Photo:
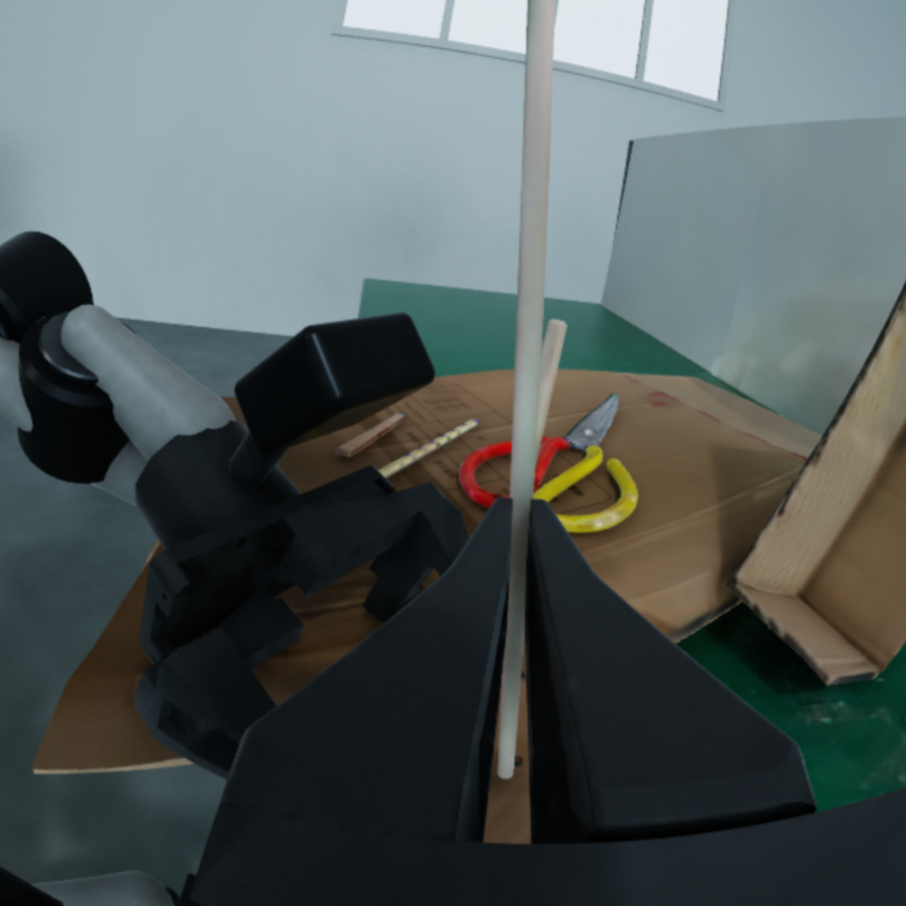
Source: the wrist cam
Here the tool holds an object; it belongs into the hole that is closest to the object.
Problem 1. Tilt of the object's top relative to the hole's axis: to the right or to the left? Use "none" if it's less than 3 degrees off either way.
left
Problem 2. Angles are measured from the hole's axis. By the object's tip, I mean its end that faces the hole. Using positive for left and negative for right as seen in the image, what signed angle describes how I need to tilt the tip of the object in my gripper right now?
5°
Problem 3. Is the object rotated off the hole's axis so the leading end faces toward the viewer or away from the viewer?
away
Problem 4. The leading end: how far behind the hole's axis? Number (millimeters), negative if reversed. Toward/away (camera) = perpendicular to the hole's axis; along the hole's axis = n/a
-8.4
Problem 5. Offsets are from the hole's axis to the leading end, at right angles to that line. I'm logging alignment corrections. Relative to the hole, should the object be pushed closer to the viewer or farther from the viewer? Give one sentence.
It should be pushed farther from the viewer.
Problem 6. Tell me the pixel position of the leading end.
(505, 773)
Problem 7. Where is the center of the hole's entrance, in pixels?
(515, 760)
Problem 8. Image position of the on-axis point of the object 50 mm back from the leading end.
(511, 675)
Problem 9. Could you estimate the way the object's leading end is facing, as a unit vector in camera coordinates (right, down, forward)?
[-0.03, 0.96, 0.28]
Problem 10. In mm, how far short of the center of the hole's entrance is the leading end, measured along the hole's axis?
3.1 mm
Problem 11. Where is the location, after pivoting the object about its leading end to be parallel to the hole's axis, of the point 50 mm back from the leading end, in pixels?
(534, 665)
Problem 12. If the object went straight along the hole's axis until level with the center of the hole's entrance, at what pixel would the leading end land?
(503, 779)
